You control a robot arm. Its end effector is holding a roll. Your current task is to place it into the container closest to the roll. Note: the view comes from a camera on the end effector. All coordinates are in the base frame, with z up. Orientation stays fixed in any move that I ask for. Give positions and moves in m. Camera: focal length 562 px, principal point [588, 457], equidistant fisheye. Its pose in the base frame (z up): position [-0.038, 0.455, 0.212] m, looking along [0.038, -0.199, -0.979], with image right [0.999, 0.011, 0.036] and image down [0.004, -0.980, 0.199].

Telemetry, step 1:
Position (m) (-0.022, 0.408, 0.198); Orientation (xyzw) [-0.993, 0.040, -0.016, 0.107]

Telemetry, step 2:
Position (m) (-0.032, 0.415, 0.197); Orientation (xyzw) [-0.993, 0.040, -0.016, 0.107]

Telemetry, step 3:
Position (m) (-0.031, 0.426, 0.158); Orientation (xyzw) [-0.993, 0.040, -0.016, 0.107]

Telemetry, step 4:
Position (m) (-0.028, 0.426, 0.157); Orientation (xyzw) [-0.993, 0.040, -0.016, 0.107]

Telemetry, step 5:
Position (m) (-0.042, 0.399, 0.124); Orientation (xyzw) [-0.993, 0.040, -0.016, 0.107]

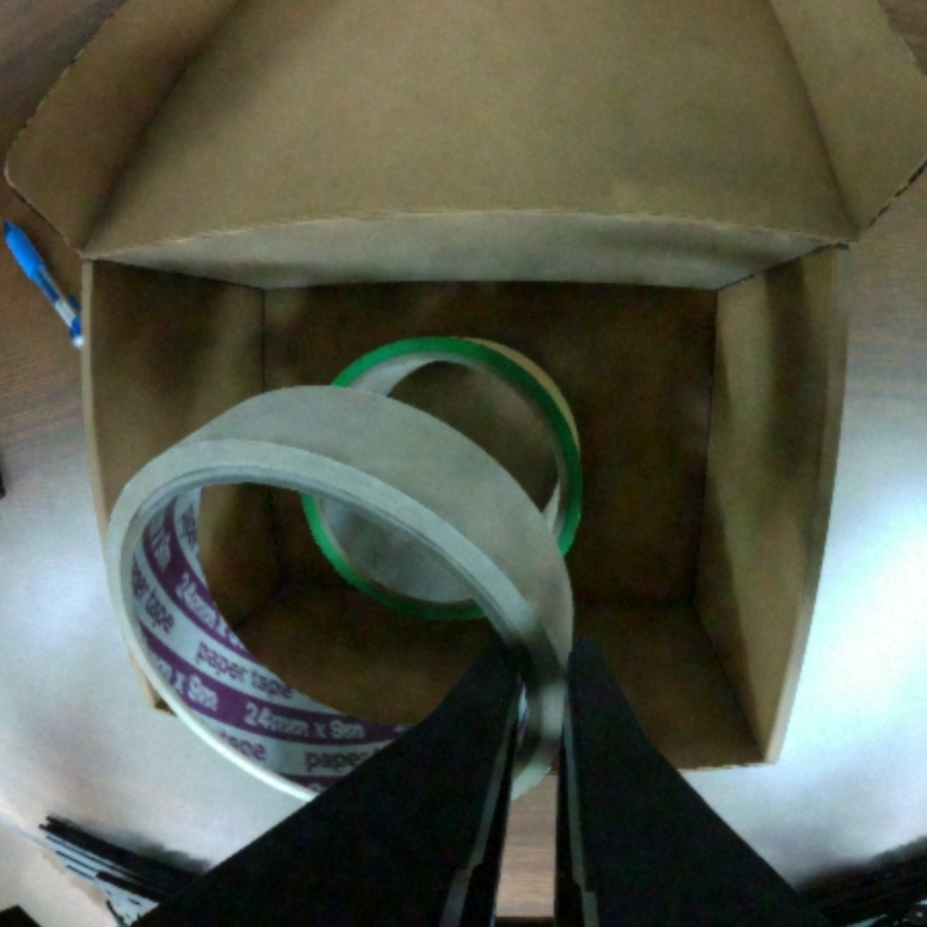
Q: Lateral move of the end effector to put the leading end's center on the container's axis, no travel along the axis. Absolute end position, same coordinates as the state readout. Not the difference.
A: (-0.034, 0.410, 0.124)
